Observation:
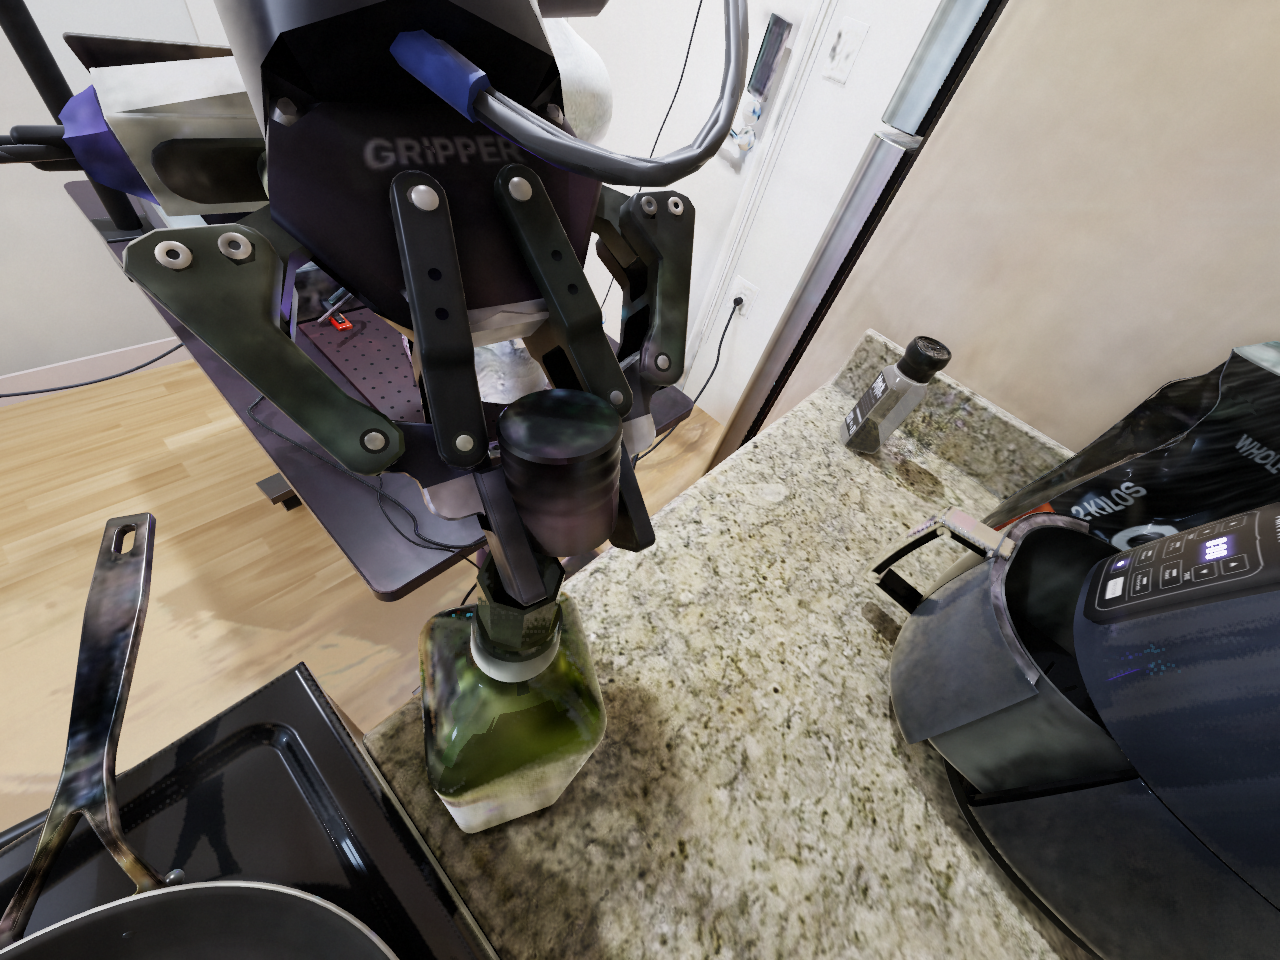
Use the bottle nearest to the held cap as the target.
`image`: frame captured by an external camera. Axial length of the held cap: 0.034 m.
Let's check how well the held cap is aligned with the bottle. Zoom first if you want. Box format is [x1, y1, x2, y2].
[370, 300, 700, 630]
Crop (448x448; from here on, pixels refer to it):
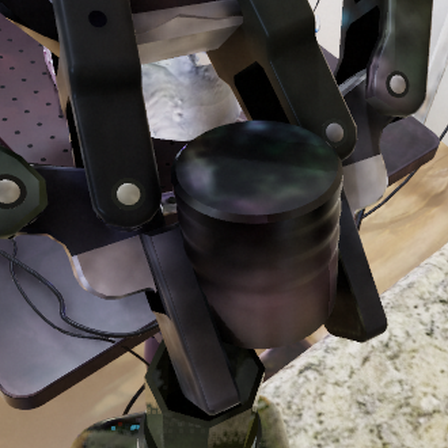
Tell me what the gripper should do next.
Tilt the held cap's rear end 8.8 degrees right and 7.4 degrees to the near side, pivoting on its leading end. Move the held cap 10 mm left and 13 mm to the near side. Then guide it straight on.
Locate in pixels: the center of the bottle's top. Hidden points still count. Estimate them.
(206, 372)
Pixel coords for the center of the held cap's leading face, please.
(264, 292)
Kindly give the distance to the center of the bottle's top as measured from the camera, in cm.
14.8 cm
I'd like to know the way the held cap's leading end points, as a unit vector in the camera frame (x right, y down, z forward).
[-0.07, 0.73, 0.68]
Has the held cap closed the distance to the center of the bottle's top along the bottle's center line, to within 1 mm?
No
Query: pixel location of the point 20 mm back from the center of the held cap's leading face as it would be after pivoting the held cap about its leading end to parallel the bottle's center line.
(275, 233)
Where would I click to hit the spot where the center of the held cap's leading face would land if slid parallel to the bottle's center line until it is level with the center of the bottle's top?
(257, 328)
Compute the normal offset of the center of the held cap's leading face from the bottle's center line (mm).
16
